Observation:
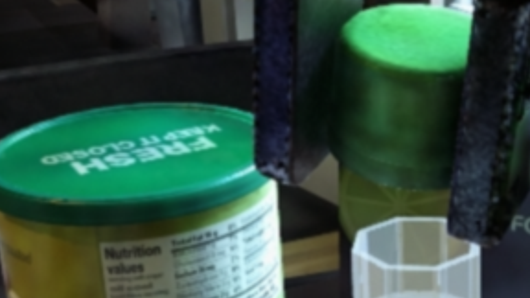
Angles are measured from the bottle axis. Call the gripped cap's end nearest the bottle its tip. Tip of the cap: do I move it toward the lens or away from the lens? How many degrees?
Toward the lens, 11°
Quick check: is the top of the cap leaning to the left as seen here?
No.
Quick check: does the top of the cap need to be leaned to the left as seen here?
Yes.
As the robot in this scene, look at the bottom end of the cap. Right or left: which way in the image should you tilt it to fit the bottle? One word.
right
